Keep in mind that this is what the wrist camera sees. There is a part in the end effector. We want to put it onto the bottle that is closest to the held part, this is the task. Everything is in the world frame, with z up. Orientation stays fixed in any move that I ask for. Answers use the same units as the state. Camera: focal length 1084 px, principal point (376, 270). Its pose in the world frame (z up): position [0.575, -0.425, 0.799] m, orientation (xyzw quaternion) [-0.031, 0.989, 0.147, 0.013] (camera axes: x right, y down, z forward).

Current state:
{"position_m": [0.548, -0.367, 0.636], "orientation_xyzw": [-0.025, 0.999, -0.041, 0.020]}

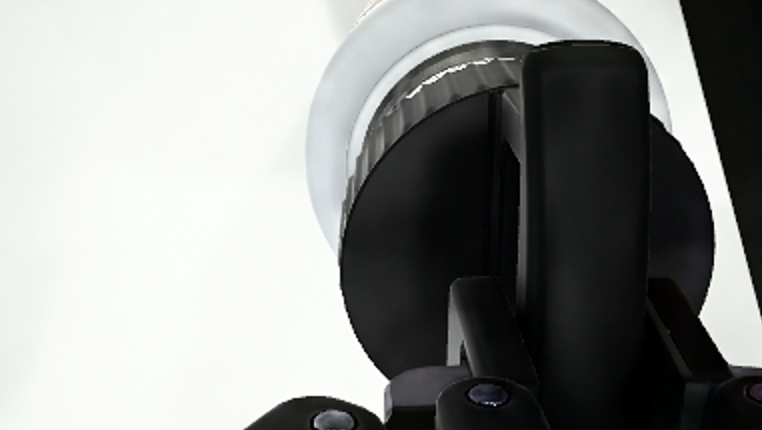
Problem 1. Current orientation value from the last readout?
[-0.025, 0.999, -0.041, 0.020]
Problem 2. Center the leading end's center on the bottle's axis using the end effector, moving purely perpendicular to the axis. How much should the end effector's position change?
[0.002, -0.003, 0.000]
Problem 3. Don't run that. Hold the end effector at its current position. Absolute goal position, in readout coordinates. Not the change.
[0.548, -0.367, 0.636]
